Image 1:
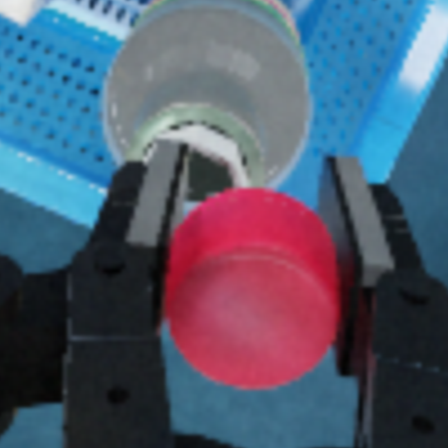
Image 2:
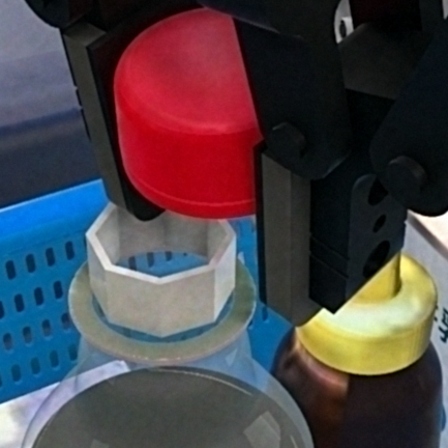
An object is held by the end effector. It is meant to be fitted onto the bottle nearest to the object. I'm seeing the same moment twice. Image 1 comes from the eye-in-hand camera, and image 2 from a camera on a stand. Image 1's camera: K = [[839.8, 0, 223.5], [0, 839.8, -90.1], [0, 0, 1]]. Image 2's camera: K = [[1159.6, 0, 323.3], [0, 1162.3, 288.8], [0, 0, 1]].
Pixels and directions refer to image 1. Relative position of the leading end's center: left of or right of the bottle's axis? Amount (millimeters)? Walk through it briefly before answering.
Leading end at (252,260), bottle at (189,199)
Gap along the axis ≈ 25.0 mm
Pushed straight on, it lands at (252,203)
Its miss has a component of 63.5 px right
Scale that way ≈ 4.65 px/mm
Offset = 63.5 / 4.65 = 13.7 mm
Final answer: 13.7 mm right
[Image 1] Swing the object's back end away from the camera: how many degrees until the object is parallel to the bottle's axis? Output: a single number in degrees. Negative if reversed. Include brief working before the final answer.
Leading end at (252,260)
10 mm back along its center line: (252,297)
If it were straight, that would be at (251,289)
The difference has a component of 8.5 px farther from the camera
At about 5.52 px/mm, that's 8.5 / 5.52 = 1.5 mm
Its back end leans asin(1.5 / 10) = 9° that way, so its leading end points closer to the camera
Final answer: -9
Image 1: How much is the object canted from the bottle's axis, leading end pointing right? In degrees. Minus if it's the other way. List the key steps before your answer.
Leading end at (252,260)
10 mm back along its center line: (252,297)
If it were straight, that would be at (251,289)
The difference has a component of 1.4 px right
At about 5.78 px/mm, that's 1.4 / 5.78 = 0.2 mm
Its back end leans asin(0.2 / 10) = 1° that way, so its leading end points left
Final answer: -1
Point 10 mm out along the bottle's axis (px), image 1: (185,220)
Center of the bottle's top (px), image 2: (161,234)
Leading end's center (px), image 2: (224,146)
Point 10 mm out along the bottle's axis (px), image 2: (160,187)
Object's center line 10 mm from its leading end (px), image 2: (219,95)
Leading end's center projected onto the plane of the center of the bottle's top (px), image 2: (222,269)
